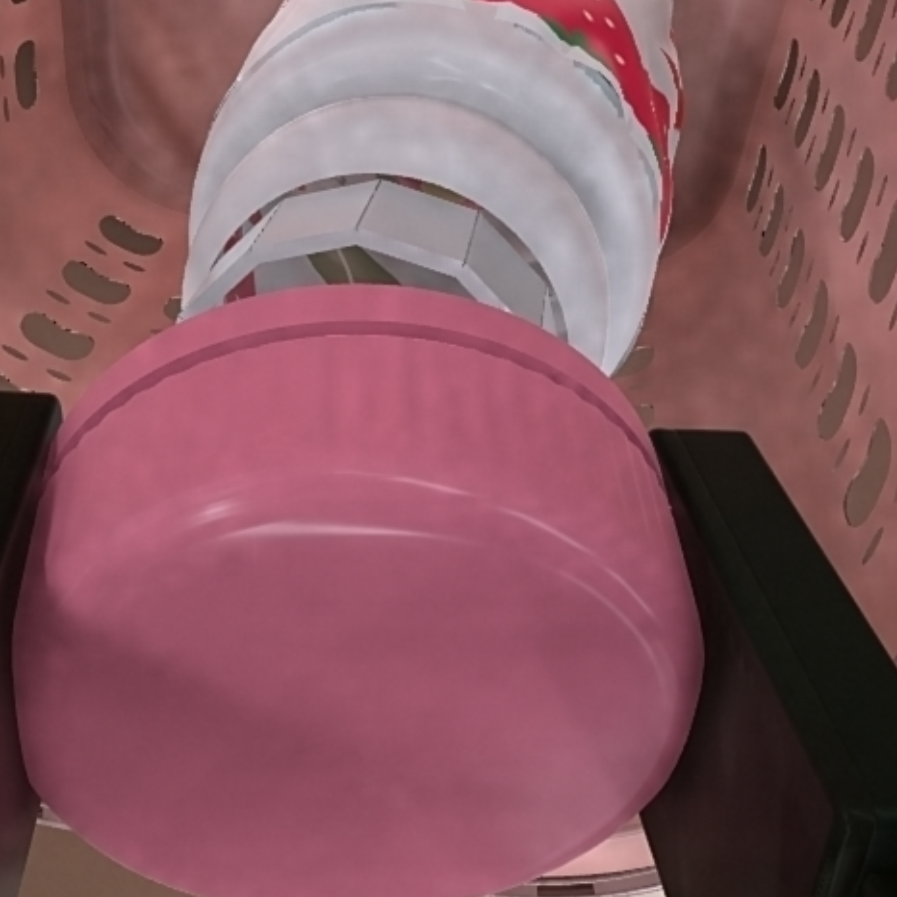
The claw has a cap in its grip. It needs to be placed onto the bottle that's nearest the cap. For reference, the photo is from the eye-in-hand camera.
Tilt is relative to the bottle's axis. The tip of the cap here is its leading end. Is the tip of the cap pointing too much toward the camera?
Yes

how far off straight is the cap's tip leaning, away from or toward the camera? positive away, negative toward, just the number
-9°

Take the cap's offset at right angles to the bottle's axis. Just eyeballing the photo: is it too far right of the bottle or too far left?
It's too far right.

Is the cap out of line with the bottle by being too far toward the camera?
Yes

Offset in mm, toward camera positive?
7.0 mm

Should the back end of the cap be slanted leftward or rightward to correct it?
It should be slanted leftward.

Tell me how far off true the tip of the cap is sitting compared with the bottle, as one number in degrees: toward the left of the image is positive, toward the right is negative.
13°
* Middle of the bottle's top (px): [356, 424]
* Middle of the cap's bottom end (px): [355, 542]
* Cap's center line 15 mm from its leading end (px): [360, 730]
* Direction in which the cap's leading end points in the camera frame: [-0.06, -0.67, 0.74]
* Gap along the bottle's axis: 27.4 mm
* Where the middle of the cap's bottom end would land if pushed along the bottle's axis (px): [410, 364]
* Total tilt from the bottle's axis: 16 degrees
